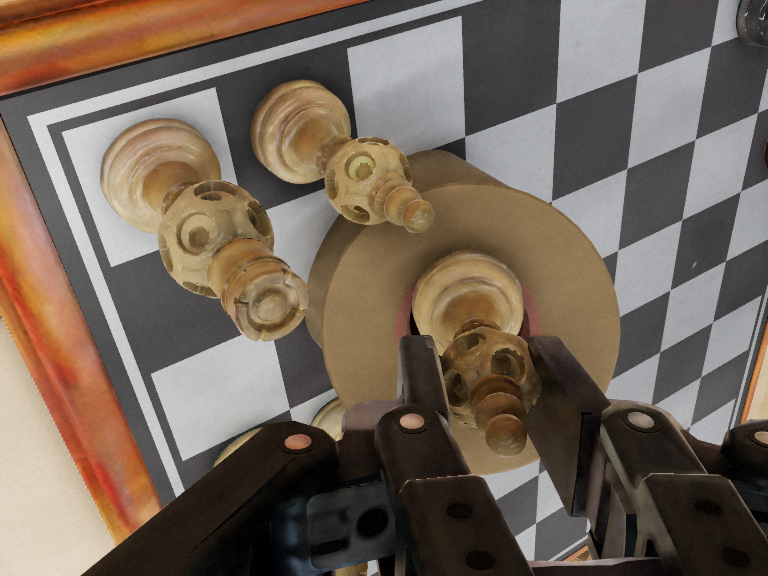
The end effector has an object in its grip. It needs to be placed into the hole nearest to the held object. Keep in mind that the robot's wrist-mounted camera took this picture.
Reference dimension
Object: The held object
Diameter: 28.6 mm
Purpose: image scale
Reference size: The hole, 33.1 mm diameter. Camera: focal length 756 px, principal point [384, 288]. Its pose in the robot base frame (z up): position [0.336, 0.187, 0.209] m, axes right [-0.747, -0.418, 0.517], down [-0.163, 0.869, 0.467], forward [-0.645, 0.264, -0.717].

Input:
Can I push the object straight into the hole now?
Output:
No. Swing the object's back end 5 degrees to the left and 14 degrees toward the top of the picture, pivoting on its leading end. Shift the object 8.9 mm toward the bottom of the picture. Then slide it straight in.
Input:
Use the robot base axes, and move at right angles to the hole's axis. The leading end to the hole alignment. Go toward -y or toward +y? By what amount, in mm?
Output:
+y, 7.8 mm
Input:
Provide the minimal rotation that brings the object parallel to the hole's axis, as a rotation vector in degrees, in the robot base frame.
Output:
[8, 11, -6]
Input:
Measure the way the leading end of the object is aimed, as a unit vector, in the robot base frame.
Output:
[-0.54, -0.05, -0.84]
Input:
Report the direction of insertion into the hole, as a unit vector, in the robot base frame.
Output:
[-0.68, 0.13, -0.72]
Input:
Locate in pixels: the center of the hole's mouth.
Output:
[468, 332]
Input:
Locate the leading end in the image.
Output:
[467, 301]
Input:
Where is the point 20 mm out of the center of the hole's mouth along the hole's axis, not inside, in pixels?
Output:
[470, 346]
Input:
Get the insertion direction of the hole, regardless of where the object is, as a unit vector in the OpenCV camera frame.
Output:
[0.09, -0.11, 0.99]
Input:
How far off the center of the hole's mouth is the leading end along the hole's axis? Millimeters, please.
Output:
Unclear from nearly end-on: roughly 0 to 19 mm. A side view would settle it.
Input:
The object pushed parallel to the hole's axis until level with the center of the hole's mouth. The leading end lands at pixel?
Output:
[466, 299]
